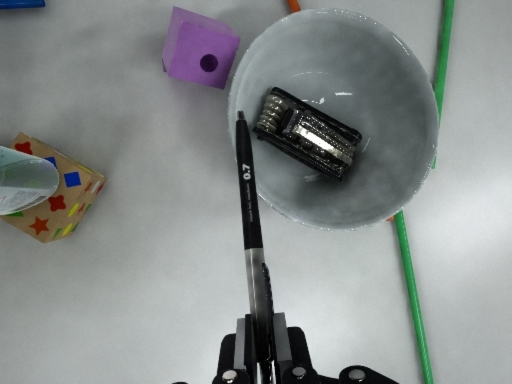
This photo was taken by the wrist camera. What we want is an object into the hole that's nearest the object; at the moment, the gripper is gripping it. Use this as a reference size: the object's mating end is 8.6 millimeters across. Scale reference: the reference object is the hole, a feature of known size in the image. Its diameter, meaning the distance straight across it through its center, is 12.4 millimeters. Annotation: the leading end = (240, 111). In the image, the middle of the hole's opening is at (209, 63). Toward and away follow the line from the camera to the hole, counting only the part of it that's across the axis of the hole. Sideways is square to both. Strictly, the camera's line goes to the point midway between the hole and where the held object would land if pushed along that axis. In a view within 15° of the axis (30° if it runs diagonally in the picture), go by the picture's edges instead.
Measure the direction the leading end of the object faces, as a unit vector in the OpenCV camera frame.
[-0.10, -0.93, 0.34]
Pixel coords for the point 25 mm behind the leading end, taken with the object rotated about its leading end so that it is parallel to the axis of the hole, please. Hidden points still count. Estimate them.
(253, 133)
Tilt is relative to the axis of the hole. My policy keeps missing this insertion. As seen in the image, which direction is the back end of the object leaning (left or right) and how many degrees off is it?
Left, 21.5 degrees
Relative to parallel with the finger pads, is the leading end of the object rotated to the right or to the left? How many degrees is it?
left, 0.7°
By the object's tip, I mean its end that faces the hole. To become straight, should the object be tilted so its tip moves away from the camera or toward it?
It should be tilted so its tip moves away from the camera.
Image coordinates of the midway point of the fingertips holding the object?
(264, 334)
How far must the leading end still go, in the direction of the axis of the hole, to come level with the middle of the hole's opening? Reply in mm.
68 mm
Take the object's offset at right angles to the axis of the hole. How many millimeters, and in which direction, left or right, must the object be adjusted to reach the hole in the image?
1 mm, left
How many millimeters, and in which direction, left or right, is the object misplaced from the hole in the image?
1 mm, right
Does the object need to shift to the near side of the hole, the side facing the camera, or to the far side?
near
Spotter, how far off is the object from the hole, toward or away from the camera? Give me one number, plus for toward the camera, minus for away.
-4 mm
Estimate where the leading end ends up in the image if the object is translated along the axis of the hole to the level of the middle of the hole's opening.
(213, 67)
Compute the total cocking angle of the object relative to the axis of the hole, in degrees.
32.1°
